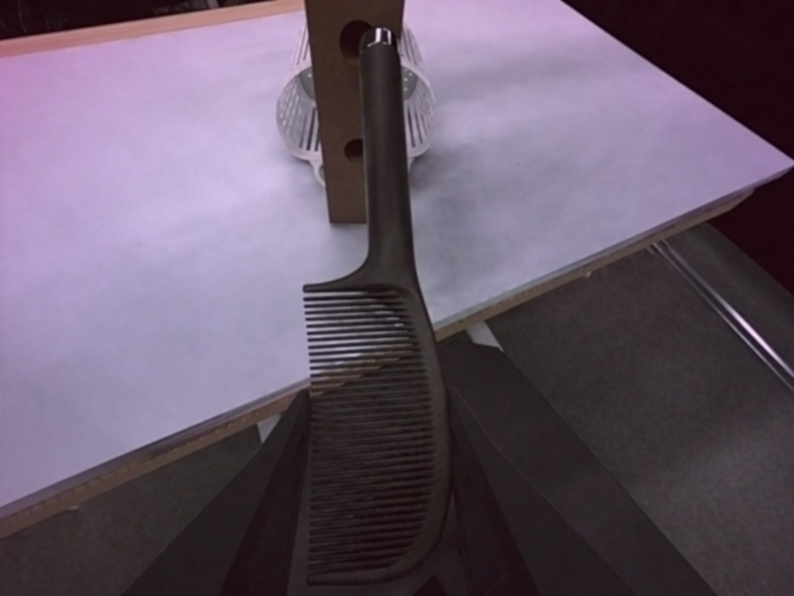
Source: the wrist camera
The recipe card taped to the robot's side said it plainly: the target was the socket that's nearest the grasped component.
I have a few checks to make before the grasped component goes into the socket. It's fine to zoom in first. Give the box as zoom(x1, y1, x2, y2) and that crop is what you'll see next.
zoom(240, 0, 470, 230)
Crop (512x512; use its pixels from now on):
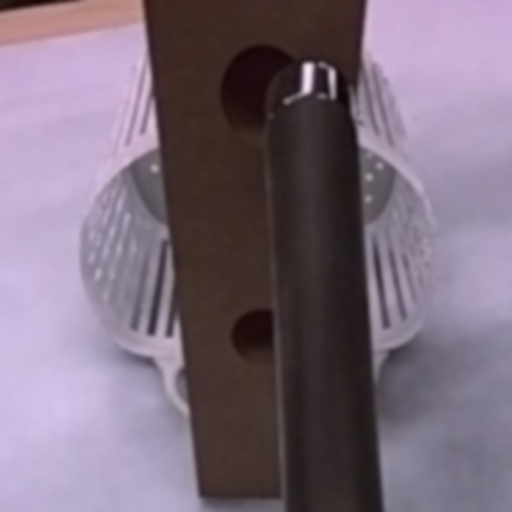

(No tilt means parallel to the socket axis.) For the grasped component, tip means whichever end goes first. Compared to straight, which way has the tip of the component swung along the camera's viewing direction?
Toward the camera

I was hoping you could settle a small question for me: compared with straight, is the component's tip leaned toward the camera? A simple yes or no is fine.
Yes

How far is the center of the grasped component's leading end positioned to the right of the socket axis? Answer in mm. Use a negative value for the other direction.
+9

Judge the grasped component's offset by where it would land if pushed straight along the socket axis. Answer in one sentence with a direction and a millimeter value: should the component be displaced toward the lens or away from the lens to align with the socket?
It should be displaced 9 mm away from the lens.

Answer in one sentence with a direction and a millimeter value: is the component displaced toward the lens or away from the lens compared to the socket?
It is displaced 9 mm toward the lens.
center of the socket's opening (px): (265, 99)
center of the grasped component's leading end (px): (309, 101)
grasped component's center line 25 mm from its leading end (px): (316, 207)
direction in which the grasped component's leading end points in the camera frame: [-0.06, -0.98, 0.19]
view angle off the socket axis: 25 degrees
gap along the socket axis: 20 mm
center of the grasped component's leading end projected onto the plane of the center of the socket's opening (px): (305, 51)
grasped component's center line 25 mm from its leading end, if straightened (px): (315, 172)
